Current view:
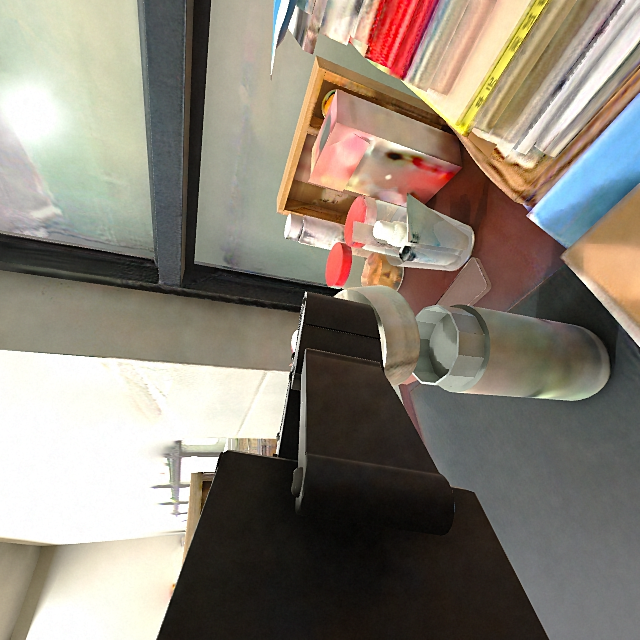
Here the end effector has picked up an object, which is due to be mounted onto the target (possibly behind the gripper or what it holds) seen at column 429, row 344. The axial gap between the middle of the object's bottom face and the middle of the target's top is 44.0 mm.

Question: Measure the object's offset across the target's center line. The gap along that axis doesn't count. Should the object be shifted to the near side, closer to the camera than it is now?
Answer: No

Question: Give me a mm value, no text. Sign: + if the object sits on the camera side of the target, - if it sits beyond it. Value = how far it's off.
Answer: 9.6

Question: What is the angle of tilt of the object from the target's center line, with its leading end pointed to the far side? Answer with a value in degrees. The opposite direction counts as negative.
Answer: 13

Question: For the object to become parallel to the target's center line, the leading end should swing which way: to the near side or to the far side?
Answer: near side

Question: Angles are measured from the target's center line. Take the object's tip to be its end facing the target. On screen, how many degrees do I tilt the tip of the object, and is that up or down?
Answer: 13°, down
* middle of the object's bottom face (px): [379, 335]
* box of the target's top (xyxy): [405, 304, 458, 385]
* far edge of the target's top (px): [406, 341]
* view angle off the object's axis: 48 deg
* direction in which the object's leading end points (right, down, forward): [0.85, -0.10, 0.52]
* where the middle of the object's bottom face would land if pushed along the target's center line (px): [439, 343]
